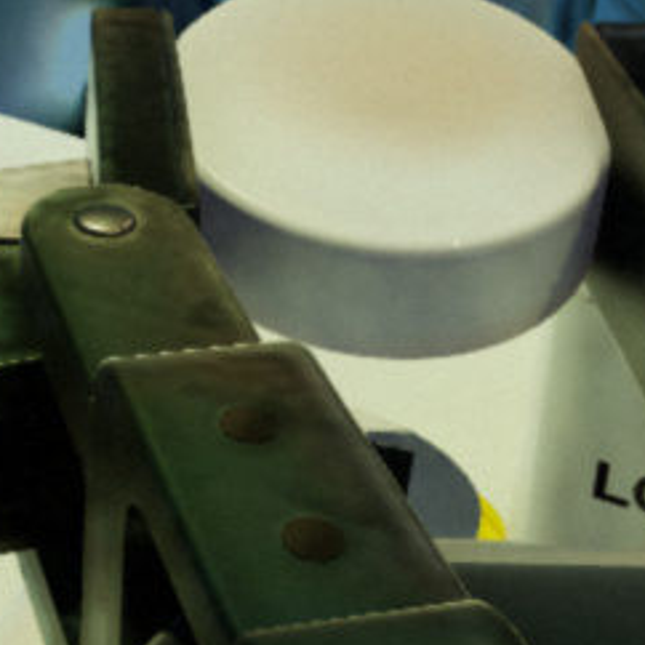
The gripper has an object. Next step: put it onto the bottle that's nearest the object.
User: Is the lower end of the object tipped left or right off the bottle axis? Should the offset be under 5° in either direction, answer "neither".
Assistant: neither
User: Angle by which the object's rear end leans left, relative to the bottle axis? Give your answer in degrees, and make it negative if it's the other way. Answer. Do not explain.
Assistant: 1
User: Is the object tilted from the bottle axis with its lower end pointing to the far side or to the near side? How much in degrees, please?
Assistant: Far side, 21°
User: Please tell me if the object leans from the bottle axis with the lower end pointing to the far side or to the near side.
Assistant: Far side
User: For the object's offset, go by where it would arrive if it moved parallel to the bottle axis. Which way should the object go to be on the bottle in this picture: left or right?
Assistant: left
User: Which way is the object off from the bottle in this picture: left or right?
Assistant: right
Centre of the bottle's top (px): x=294, y=475
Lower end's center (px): x=369, y=203
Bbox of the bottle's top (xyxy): [110, 390, 478, 579]
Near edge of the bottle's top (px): x=279, y=573
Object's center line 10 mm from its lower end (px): x=379, y=116
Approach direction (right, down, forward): [-0.09, 0.98, 0.20]
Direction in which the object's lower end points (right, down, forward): [-0.01, 0.85, 0.53]
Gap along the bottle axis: 27.7 mm
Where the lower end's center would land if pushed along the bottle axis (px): x=331, y=480
